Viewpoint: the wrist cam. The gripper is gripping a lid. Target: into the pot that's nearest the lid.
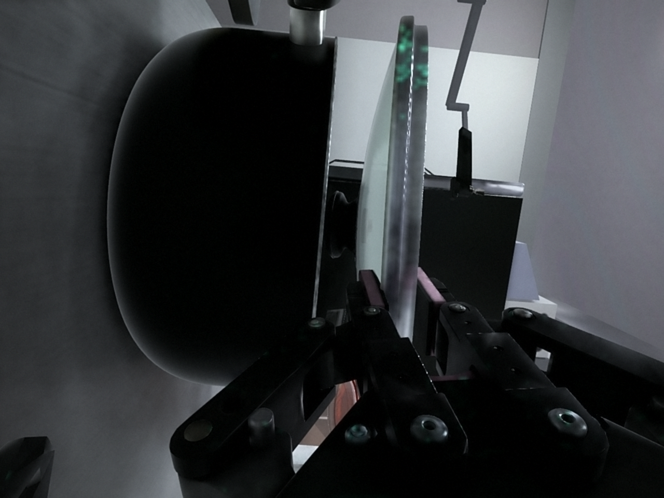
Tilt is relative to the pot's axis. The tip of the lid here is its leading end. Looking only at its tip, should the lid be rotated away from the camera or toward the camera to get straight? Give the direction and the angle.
Toward the camera, 12°

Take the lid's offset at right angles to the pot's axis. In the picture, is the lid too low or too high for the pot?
It's too low in the picture.

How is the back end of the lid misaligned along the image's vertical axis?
Tilted up

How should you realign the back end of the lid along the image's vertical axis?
Tilt it down
